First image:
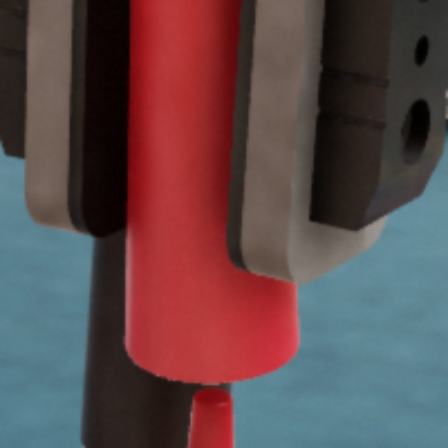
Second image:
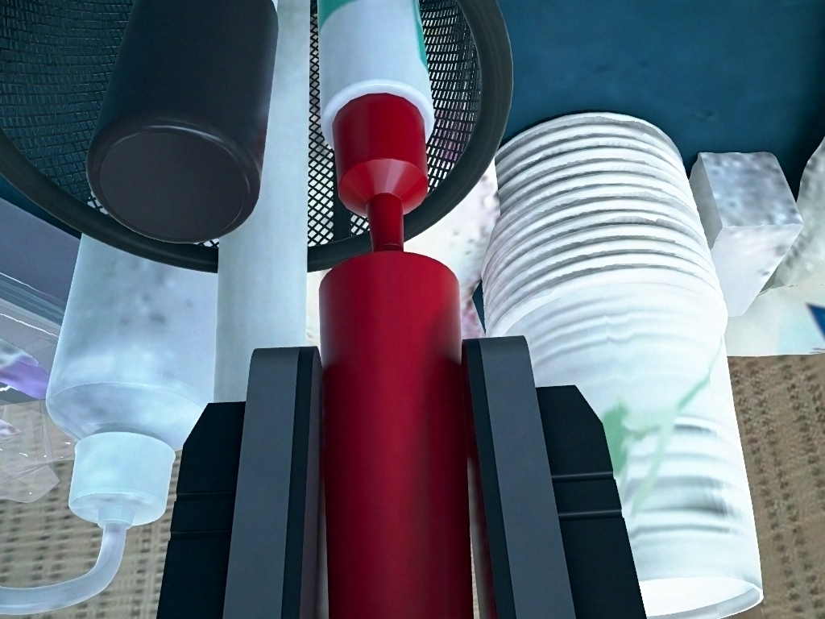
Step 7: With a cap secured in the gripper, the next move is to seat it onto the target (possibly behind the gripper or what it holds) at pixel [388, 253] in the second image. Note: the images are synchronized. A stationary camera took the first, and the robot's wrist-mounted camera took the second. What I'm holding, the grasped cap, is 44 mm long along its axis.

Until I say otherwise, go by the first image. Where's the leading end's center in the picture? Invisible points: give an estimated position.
(212, 344)
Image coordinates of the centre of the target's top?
(212, 395)
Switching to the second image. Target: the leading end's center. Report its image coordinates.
(389, 290)
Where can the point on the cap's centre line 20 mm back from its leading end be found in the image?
(394, 439)
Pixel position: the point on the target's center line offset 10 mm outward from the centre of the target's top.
(390, 318)
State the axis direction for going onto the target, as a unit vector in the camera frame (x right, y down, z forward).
[-0.04, -0.83, 0.56]
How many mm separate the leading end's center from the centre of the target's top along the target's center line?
5.7 mm
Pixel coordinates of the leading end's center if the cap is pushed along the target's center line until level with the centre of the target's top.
(388, 254)
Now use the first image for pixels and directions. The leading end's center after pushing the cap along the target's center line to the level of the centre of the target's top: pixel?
(211, 395)
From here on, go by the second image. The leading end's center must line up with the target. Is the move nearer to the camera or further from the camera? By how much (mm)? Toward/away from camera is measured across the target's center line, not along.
Nearer, 0.1 mm
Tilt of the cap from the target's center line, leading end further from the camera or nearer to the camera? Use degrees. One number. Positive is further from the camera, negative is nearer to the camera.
-3
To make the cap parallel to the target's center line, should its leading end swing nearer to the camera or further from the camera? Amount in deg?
Further, 3°
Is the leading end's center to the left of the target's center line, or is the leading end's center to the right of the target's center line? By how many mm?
0.0 mm
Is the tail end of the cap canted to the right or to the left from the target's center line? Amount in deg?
0°
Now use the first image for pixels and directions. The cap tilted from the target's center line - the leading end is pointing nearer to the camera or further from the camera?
Further
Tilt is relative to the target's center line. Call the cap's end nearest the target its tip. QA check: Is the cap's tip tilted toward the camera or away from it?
The tip is tilted 2° away from the camera.
